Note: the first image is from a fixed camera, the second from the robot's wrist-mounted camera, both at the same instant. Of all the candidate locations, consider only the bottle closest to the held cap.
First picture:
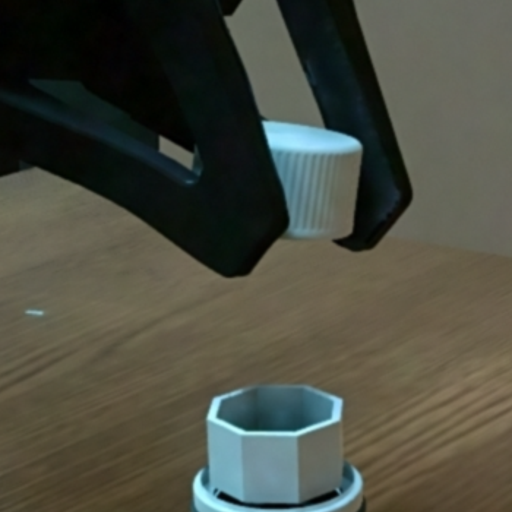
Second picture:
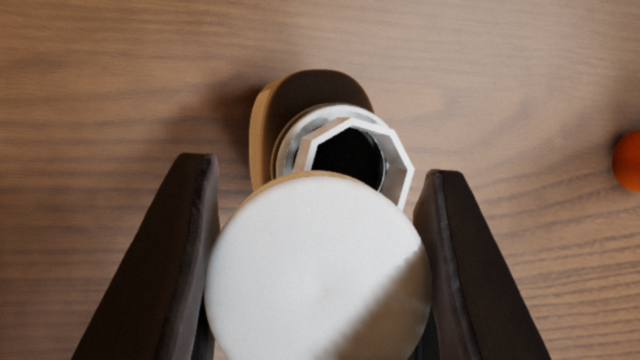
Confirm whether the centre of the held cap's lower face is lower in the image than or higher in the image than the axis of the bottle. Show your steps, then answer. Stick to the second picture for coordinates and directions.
Leading end at x=315, y=267, bottle at x=358, y=177
Gap along the axis ≈ 28.7 mm
Pushed straight on, it lands at x=288, y=229
Its miss has a component of 50.3 px down in the image
Scale that way ≈ 4.87 px/mm
Offset = 50.3 / 4.87 = 10.3 mm
So: Lower

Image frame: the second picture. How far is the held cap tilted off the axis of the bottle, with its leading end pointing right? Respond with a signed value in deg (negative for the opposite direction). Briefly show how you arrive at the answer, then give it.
Leading end at x=315, y=267
10 mm back along its center line: x=317, y=281
If it were straight, that would be at x=329, y=287
The difference has a component of 11.4 px left
At about 7.28 px/mm, that's 11.4 / 7.28 = 1.6 mm
Its back end leans asin(1.6 / 10) = 9° that way, so its leading end points right
So: 9

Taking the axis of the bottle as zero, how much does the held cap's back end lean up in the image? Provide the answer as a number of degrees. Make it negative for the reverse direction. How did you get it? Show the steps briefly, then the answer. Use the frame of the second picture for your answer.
Leading end at x=315, y=267
10 mm back along its center line: x=317, y=281
If it were straight, that would be at x=329, y=287
The difference has a component of 6.2 px up in the image
At about 7.21 px/mm, that's 6.2 / 7.21 = 0.9 mm
Its back end leans asin(0.9 / 10) = 5° that way, so its leading end points down in the image
So: 5

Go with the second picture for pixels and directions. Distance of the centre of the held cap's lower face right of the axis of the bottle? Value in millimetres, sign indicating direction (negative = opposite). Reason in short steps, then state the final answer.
Leading end at x=315, y=267, bottle at x=358, y=177
Gap along the axis ≈ 28.7 mm
Pushed straight on, it lands at x=288, y=229
Its miss has a component of 69.8 px left
Scale that way ≈ 4.83 px/mm
Offset = 69.8 / 4.83 = 14.5 mm
So: -14.5
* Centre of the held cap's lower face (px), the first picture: x=268, y=221
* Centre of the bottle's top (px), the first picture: x=275, y=409
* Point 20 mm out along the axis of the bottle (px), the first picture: x=271, y=300
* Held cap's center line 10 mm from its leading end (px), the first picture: x=275, y=166
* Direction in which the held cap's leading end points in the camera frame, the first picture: [-0.09, 0.95, 0.30]
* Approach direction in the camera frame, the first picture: [0.08, 0.93, 0.36]
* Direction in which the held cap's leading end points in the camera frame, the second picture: [-0.04, -0.03, 1.00]
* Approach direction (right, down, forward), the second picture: [-0.20, -0.12, 0.97]
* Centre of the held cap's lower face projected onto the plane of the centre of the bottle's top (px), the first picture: x=272, y=372
